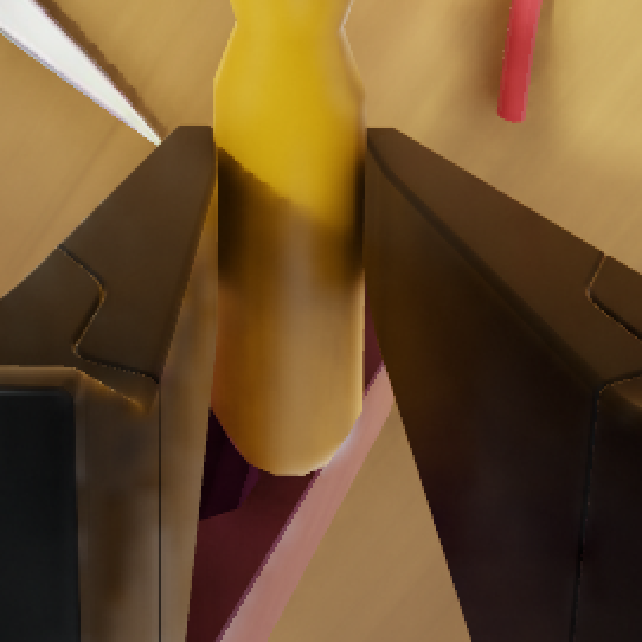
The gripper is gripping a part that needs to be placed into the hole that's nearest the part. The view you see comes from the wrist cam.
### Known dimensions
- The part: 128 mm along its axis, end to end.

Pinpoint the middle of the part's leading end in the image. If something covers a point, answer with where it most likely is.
(283, 441)

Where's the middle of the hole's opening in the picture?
(178, 443)

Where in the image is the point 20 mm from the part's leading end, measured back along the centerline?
(286, 278)

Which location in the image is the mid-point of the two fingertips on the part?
(269, 173)

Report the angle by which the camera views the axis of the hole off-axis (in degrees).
47

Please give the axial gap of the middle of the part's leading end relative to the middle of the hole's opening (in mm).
4.8

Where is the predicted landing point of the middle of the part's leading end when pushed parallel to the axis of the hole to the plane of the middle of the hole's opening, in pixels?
(273, 476)

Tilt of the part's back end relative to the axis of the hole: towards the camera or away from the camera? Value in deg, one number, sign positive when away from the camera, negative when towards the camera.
0

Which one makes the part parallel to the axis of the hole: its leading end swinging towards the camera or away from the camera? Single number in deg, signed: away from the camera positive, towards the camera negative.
0

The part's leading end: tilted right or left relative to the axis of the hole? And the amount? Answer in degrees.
13° right

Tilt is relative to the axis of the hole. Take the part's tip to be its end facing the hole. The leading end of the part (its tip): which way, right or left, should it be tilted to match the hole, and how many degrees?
Left, 13°

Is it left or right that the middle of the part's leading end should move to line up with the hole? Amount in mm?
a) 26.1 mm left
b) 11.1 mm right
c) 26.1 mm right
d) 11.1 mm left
d

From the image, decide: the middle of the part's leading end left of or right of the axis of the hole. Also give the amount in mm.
11.1 mm right
